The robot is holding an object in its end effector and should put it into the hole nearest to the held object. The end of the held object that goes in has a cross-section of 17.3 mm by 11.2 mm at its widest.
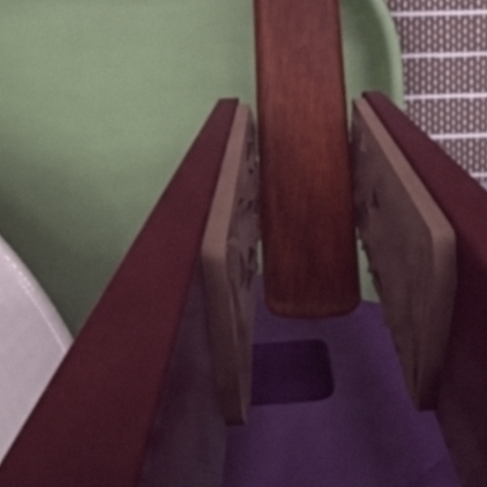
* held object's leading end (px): (312, 310)
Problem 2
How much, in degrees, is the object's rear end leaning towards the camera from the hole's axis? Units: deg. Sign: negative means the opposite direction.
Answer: -5
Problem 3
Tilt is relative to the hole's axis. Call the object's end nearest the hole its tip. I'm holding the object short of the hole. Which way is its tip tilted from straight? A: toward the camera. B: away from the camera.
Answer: A
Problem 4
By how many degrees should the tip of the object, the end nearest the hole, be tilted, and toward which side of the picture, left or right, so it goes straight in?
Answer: 2° to the right
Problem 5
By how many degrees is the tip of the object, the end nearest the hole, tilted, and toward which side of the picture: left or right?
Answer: 2° to the left
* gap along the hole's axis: 14.9 mm
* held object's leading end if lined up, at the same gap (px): (267, 297)
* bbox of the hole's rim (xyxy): [205, 337, 336, 410]
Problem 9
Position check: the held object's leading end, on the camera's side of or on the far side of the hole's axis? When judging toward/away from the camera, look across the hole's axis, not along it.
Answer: camera's side
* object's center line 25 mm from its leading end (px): (305, 170)
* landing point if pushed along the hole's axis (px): (319, 388)
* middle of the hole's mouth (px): (273, 370)
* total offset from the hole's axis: 10.3 mm
